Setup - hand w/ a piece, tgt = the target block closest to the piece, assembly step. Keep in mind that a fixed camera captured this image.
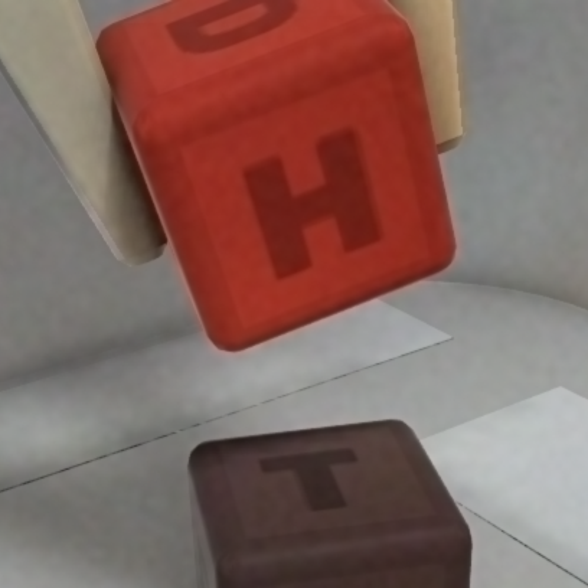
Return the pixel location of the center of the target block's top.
[322, 478]

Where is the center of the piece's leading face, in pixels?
[308, 260]

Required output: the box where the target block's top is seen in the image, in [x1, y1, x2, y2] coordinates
[190, 412, 471, 557]

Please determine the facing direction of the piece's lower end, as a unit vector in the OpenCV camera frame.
[0.26, 0.69, 0.67]

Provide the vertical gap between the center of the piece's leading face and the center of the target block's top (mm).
25

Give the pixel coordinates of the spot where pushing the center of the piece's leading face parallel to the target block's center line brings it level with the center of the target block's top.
[312, 419]

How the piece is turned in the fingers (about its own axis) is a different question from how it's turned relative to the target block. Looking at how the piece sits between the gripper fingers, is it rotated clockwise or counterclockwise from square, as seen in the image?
Counterclockwise

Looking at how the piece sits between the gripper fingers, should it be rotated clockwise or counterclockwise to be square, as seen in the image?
Clockwise

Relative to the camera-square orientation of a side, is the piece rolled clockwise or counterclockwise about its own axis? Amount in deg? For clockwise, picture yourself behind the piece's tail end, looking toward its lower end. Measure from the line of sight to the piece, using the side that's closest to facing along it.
7° counterclockwise

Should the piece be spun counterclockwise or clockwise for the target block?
Clockwise

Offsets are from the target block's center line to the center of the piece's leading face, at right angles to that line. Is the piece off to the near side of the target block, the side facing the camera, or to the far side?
far

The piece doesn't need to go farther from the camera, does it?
No, it doesn't.

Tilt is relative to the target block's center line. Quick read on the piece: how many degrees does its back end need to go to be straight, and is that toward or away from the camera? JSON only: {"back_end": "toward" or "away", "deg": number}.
{"back_end": "away", "deg": 10}

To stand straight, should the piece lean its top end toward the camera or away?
away

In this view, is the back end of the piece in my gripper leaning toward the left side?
Yes

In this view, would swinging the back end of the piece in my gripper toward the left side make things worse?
Yes
